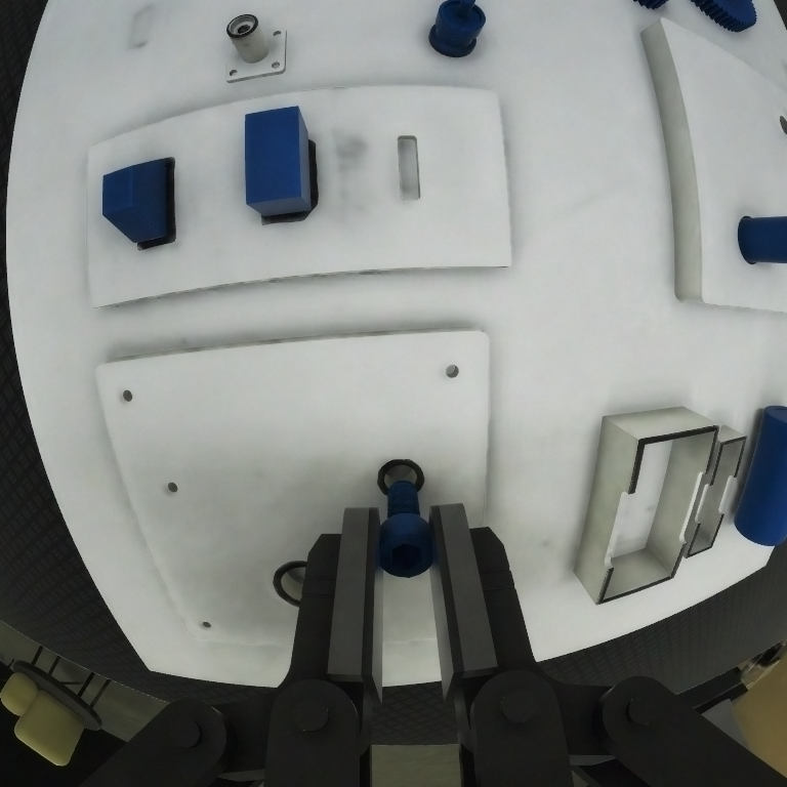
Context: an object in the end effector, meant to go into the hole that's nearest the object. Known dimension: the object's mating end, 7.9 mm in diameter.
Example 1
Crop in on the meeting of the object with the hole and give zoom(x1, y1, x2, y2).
zoom(340, 450, 480, 590)
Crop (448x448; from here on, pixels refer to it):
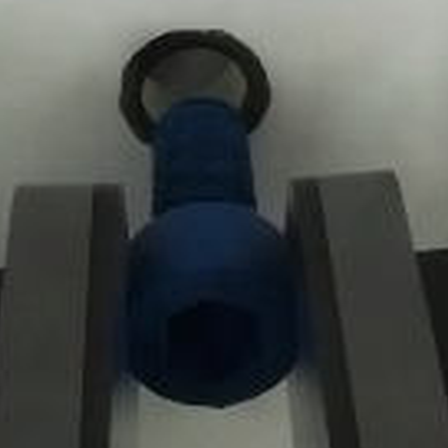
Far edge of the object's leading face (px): (207, 174)
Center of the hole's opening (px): (194, 94)
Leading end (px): (200, 134)

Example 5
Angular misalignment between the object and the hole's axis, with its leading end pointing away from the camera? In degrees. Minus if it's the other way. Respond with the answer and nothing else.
1

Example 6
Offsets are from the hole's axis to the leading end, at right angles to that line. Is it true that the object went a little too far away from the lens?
Yes
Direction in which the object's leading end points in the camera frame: [-0.01, -0.26, 0.97]
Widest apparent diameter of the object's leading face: 94 px
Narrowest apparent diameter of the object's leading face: 80 px
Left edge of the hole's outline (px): (142, 104)
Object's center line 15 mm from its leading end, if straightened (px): (219, 235)
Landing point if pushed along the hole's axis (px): (197, 122)
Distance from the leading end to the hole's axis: 2.8 mm
